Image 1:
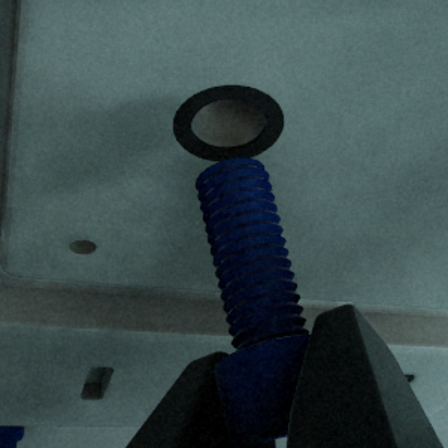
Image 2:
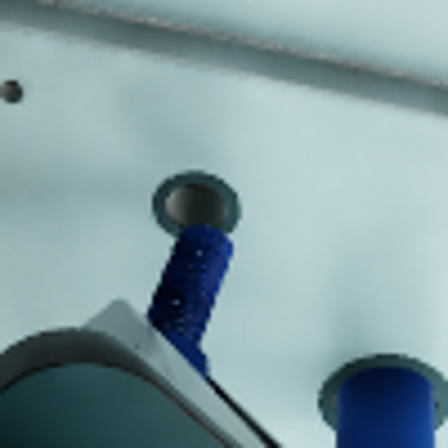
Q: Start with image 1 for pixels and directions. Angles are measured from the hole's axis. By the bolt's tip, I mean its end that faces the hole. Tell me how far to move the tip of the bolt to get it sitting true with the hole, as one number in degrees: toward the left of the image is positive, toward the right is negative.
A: -7°
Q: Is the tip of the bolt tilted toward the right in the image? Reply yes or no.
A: no
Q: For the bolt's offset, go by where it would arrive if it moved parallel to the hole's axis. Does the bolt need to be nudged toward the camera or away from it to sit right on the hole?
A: Away from it
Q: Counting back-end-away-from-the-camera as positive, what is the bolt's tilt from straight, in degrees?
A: 12 degrees
